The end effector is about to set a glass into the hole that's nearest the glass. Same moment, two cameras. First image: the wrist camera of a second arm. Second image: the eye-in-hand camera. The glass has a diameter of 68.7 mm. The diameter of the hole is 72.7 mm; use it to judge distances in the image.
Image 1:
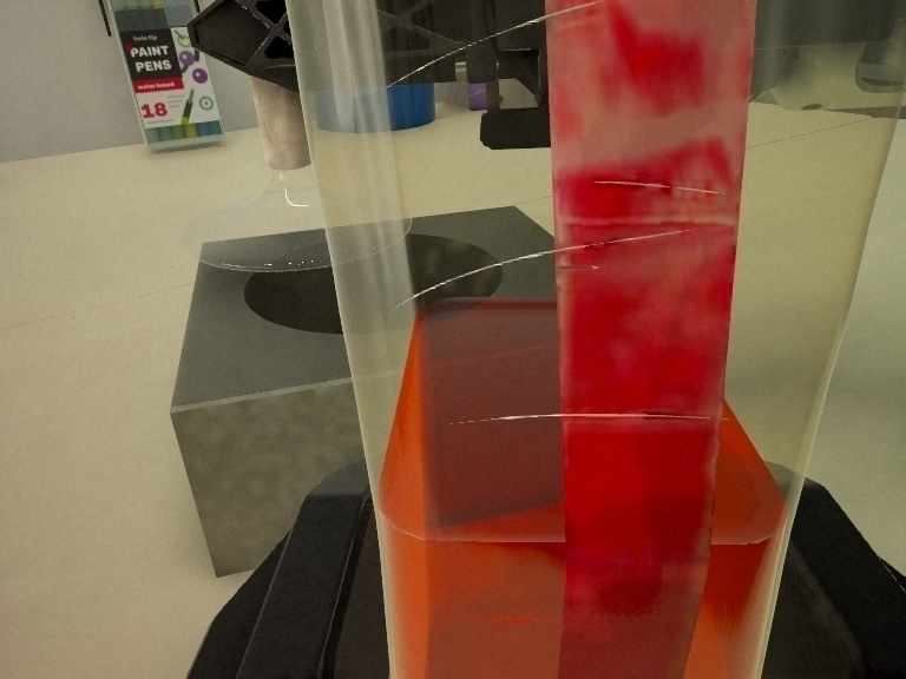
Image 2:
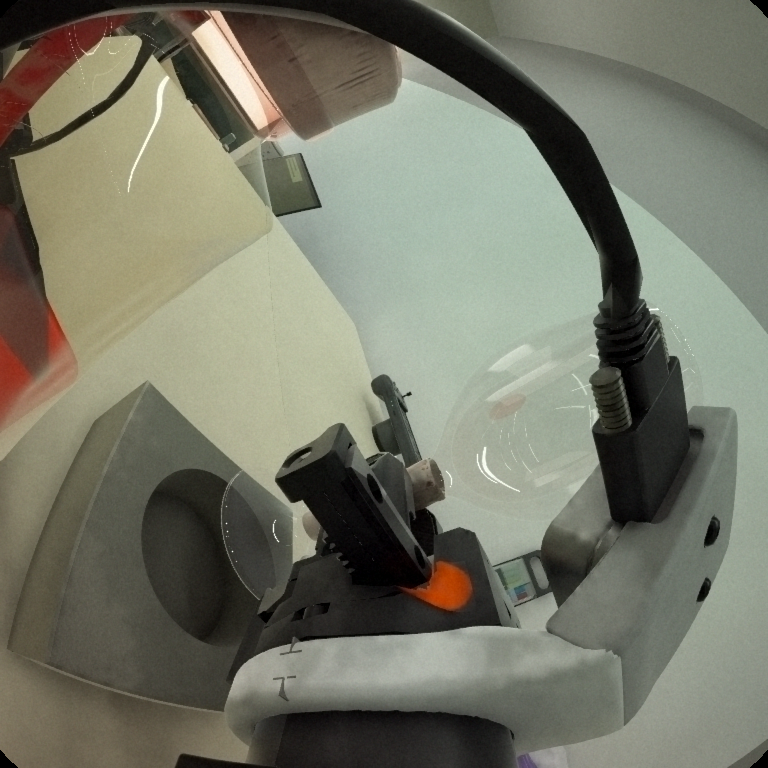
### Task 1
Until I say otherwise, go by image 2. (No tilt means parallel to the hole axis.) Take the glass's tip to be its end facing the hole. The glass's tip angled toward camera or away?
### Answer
away
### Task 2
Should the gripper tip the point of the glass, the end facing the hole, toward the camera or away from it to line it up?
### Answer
Toward the camera
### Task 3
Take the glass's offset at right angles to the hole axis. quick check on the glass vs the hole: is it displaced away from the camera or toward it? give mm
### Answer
away from the camera, 31.5 mm
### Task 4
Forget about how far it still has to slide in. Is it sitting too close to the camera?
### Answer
No
